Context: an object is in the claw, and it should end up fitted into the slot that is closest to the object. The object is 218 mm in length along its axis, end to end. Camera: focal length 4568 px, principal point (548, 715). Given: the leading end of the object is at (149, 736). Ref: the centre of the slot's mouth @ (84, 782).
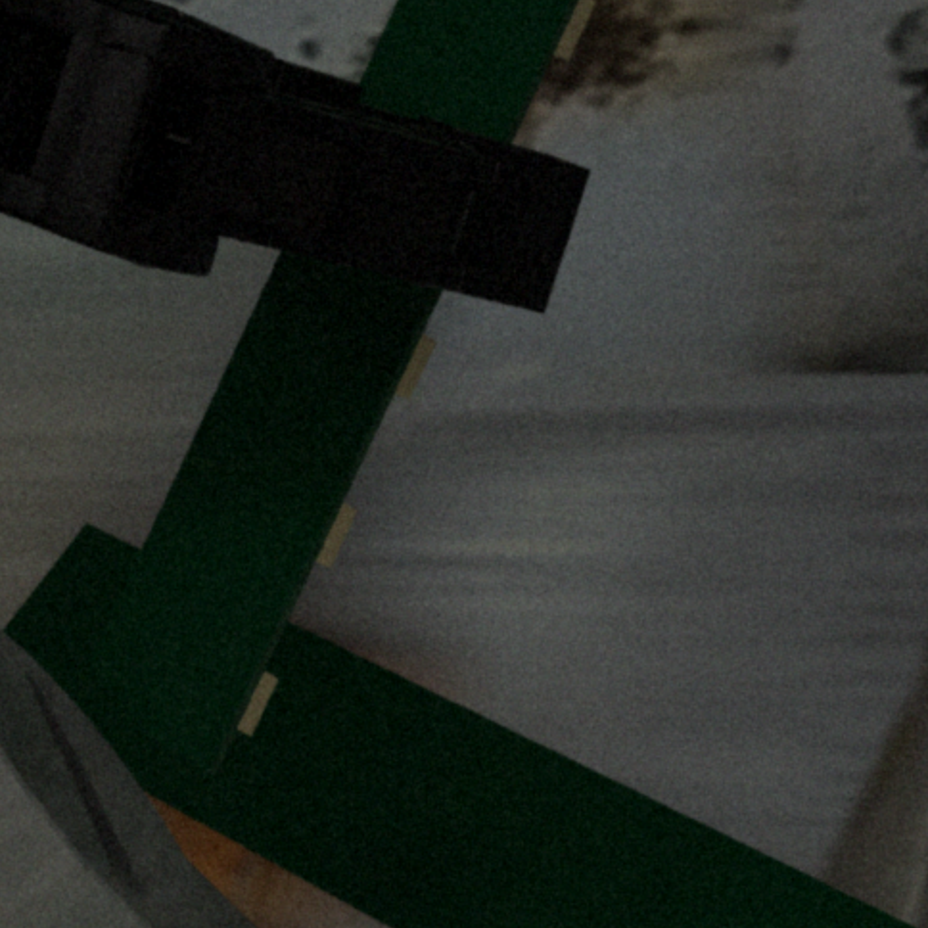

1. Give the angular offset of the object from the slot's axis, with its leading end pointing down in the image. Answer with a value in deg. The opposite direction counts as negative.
28
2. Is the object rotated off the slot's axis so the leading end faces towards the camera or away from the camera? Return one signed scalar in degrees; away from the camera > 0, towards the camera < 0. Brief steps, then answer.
If it were straight, the object would be seen about 79° from end-on
It's seen about 84° from end-on
Its rear end leans 84 - 79 = 5° away from the camera, so its leading end points towards the camera
=> -5
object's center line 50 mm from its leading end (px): (326, 357)
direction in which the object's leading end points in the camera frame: [-0.43, 0.90, 0.06]
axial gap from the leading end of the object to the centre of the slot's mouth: 9.9 mm
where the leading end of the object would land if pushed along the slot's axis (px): (85, 784)
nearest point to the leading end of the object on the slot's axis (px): (148, 734)
